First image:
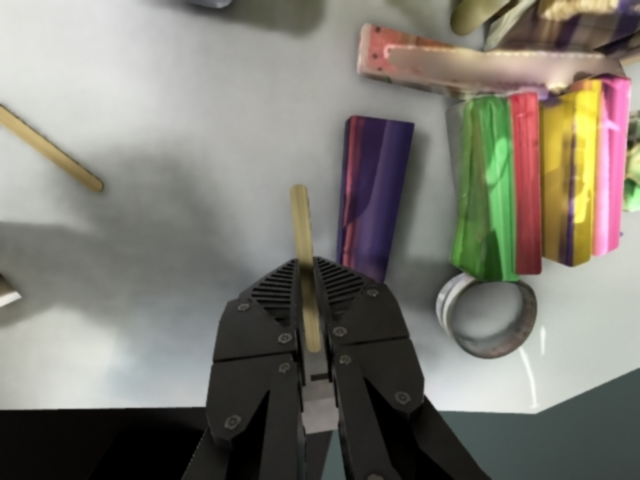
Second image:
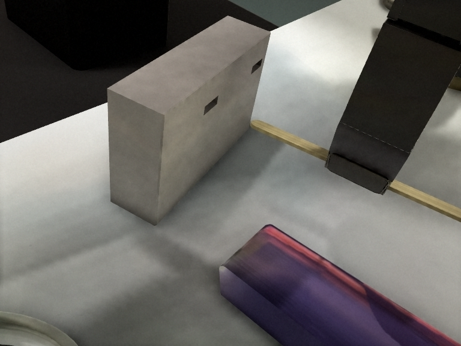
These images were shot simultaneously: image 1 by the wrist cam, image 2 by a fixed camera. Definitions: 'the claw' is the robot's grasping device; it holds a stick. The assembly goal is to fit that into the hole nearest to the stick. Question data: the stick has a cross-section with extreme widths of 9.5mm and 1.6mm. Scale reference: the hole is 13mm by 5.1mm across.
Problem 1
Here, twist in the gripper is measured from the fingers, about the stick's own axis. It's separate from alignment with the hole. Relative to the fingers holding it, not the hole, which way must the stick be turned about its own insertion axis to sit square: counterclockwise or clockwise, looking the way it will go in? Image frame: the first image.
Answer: Counterclockwise

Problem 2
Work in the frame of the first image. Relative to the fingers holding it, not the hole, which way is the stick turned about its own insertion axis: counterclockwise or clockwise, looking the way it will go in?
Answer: Clockwise

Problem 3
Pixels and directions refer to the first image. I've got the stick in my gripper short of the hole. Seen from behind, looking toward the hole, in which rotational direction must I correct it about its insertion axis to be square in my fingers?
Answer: Counter-clockwise

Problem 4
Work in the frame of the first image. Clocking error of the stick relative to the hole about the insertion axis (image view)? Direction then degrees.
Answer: CW 14 deg

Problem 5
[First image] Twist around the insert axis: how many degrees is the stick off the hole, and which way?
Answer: 14°, clockwise

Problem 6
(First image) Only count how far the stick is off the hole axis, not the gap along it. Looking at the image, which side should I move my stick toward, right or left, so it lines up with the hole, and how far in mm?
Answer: Right, 1.6 mm

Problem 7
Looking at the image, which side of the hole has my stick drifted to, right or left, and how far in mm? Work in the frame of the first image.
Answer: Left, 1.6 mm
